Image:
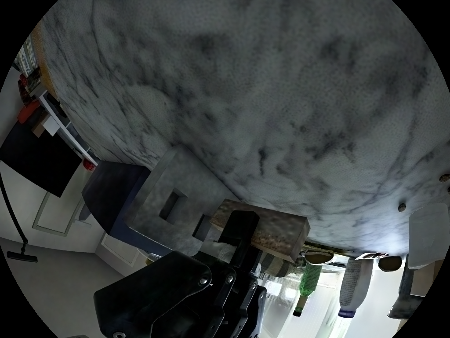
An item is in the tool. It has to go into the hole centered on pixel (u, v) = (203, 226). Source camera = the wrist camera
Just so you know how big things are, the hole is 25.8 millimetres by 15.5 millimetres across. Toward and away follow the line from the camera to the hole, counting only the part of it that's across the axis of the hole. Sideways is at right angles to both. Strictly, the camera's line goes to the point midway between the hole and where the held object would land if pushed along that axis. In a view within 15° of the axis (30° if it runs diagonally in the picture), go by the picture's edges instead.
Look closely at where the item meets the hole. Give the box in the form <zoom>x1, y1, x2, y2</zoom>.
<zoom>160, 120, 330, 290</zoom>
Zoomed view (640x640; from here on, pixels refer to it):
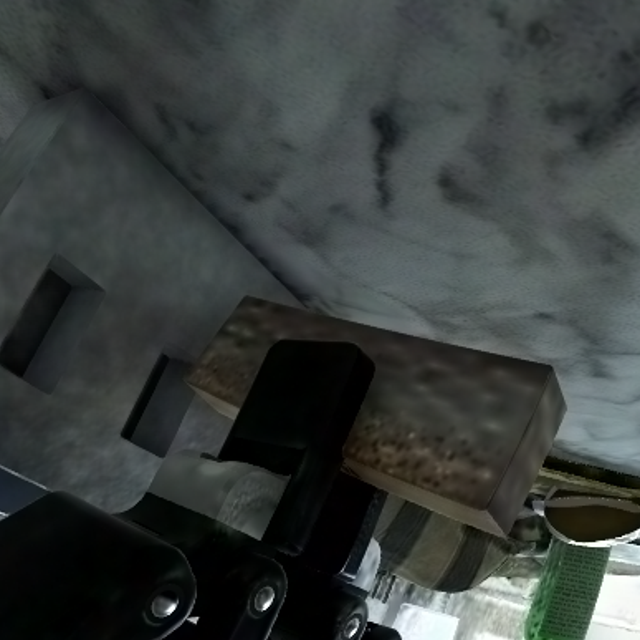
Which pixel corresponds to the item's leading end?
(230, 353)
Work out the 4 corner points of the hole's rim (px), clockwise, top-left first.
(168, 337), (207, 367), (163, 459), (118, 435)
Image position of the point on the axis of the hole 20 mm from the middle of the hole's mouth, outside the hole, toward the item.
(225, 418)
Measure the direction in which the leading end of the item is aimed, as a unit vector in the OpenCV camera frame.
[-0.62, -0.03, 0.78]
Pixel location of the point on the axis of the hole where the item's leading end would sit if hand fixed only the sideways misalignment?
(198, 410)
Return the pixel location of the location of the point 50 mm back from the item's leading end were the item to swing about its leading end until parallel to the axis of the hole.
(427, 384)
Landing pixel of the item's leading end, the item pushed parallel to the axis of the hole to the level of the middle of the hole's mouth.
(197, 346)
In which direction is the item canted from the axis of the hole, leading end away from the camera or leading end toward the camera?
Away
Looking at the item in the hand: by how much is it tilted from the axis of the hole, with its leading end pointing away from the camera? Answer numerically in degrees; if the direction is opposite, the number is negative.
6
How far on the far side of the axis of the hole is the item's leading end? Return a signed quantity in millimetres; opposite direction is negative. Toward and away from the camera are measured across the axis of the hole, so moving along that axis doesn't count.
6
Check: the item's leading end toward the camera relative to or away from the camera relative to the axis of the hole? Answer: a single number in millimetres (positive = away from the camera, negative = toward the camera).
6
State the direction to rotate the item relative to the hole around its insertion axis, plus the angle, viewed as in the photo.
counterclockwise, 7°
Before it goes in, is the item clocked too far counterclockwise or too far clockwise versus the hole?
clockwise
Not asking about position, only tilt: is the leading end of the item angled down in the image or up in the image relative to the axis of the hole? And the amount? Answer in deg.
Up, 7°
